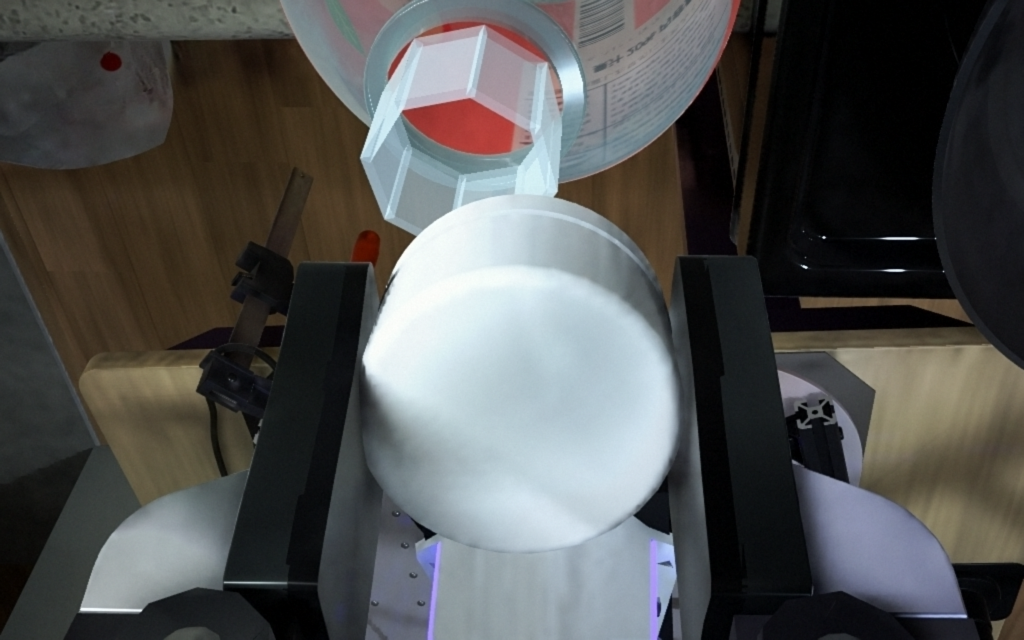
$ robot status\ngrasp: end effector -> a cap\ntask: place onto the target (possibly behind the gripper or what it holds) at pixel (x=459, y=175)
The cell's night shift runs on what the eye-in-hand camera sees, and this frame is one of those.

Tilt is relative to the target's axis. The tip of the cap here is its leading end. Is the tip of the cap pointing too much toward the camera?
No
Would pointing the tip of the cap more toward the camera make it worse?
No
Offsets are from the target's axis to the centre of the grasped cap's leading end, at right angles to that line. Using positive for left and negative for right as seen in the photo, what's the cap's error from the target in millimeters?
-10.2 mm
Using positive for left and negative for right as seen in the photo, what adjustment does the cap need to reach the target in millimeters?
+10.2 mm
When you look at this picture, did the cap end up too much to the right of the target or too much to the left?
right
